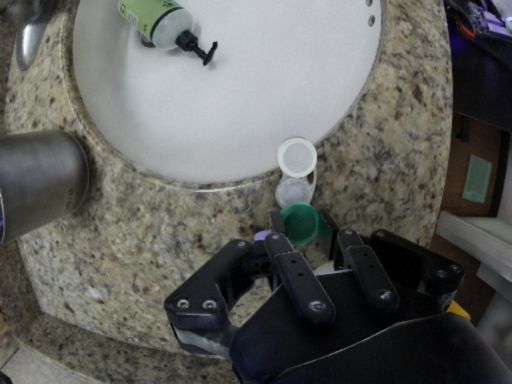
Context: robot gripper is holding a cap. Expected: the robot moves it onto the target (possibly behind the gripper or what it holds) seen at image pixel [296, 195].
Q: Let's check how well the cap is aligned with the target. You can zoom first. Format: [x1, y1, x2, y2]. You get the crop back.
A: [240, 140, 360, 260]
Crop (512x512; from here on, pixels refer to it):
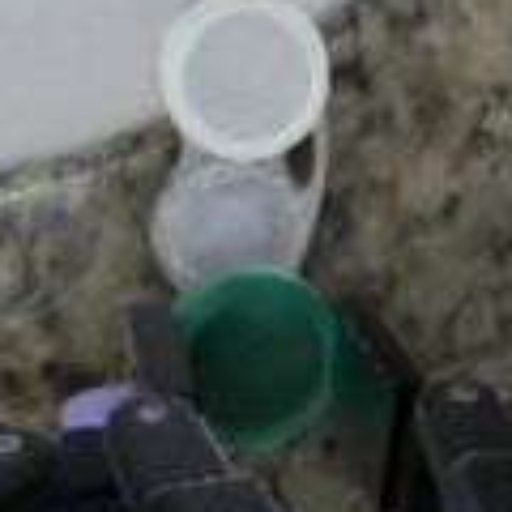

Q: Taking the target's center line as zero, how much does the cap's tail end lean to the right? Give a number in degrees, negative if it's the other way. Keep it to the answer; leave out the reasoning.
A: 0

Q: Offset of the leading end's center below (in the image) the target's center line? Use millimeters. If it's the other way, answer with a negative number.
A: 14.0

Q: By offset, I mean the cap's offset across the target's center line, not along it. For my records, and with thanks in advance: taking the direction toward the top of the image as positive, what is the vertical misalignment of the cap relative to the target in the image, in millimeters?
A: -14.0 mm

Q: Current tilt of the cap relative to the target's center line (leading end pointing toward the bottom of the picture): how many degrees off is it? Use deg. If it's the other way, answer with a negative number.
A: 0

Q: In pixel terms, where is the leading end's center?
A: (245, 346)

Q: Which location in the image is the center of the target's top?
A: (239, 238)

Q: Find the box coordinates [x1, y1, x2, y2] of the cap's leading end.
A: [157, 261, 330, 427]

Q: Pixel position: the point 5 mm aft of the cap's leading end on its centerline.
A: (250, 357)

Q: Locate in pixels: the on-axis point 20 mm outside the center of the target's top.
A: (261, 267)

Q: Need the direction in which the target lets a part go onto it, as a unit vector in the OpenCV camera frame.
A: [-0.03, -0.23, 0.97]

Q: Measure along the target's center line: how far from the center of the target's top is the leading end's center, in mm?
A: Can't tell exactly from this far: probably 10 to 30 mm. A closer look would help.

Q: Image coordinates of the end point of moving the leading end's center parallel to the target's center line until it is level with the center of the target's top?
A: (224, 310)

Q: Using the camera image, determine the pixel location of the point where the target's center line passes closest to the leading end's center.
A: (262, 268)
